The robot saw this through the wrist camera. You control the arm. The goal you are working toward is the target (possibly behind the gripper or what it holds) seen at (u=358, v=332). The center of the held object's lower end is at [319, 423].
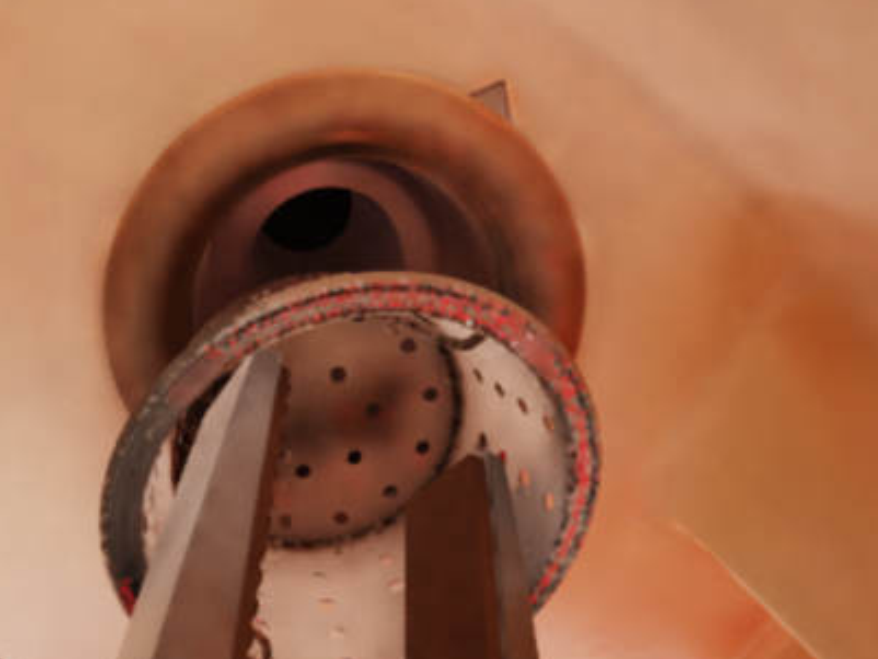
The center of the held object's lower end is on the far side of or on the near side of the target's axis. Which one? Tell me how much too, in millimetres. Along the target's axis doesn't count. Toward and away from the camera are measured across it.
far side, 10.9 mm

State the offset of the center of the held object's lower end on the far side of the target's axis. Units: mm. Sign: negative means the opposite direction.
10.9

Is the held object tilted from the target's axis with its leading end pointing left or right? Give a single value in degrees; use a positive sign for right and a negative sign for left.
-7

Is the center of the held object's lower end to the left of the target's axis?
yes
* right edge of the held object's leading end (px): [459, 374]
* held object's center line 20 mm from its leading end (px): [341, 469]
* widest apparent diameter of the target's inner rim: 398 px
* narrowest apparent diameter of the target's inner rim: 370 px
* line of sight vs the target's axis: 22 deg
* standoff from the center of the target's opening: 15.2 mm
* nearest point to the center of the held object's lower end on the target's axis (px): [369, 358]
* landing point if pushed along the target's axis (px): [313, 391]
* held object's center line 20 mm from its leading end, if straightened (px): [329, 477]
